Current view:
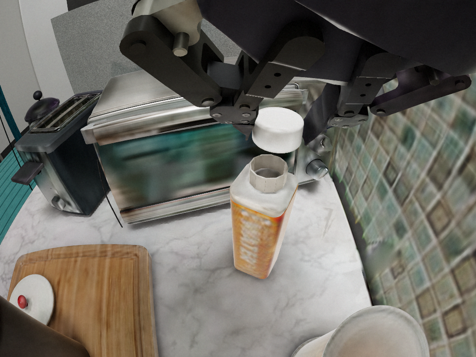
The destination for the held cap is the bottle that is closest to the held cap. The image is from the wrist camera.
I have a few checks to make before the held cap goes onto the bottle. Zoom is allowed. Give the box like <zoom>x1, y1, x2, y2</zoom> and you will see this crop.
<zoom>210, 90, 330, 210</zoom>
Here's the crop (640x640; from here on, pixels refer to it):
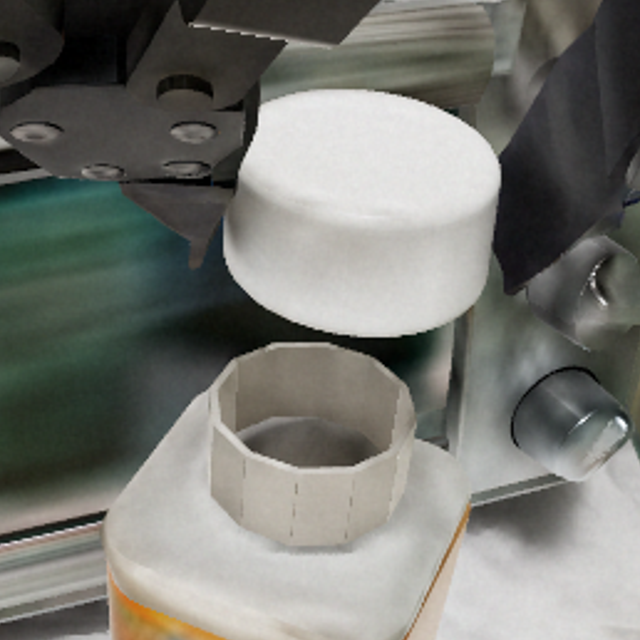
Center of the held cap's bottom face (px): [355, 260]
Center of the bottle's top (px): [313, 404]
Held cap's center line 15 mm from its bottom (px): [365, 179]
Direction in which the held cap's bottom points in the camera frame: [0.00, 0.73, 0.69]
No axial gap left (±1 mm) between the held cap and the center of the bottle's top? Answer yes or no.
No
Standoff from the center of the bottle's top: 31.9 mm
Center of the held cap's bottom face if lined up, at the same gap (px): [328, 251]
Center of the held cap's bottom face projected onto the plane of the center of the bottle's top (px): [337, 414]
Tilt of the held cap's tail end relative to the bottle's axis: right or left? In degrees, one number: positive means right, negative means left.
1
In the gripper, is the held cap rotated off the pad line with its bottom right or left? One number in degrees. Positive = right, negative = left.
0
